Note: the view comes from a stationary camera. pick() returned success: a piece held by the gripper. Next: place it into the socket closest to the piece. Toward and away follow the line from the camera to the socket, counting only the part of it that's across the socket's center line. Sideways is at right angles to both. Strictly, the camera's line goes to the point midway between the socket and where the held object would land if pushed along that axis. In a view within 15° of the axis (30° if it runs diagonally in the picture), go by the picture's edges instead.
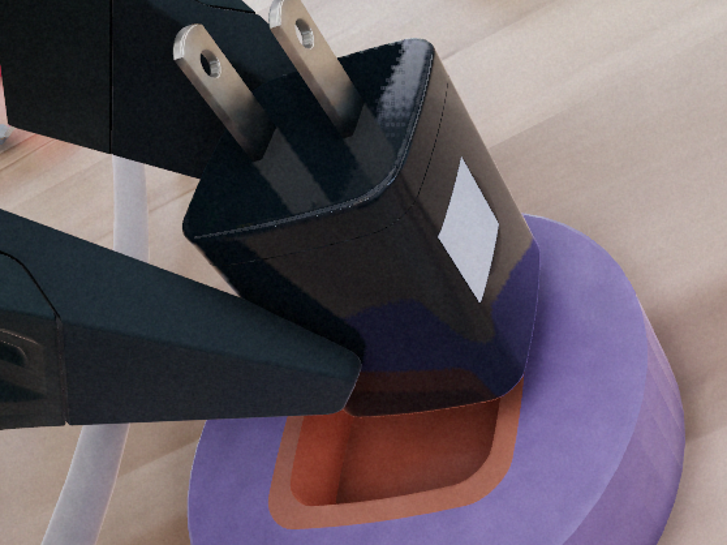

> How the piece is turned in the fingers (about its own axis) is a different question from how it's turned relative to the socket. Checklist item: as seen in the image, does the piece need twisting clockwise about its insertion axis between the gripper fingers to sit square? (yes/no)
Yes
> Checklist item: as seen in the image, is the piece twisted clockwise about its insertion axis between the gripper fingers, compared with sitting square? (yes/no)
No
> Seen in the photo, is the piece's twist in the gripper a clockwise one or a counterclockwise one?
It's a counterclockwise twist.
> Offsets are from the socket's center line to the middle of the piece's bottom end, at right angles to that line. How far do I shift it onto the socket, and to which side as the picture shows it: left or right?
11.4 mm to the left
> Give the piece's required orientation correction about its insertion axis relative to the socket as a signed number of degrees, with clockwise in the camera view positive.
-2°
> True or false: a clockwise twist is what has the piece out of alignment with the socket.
True
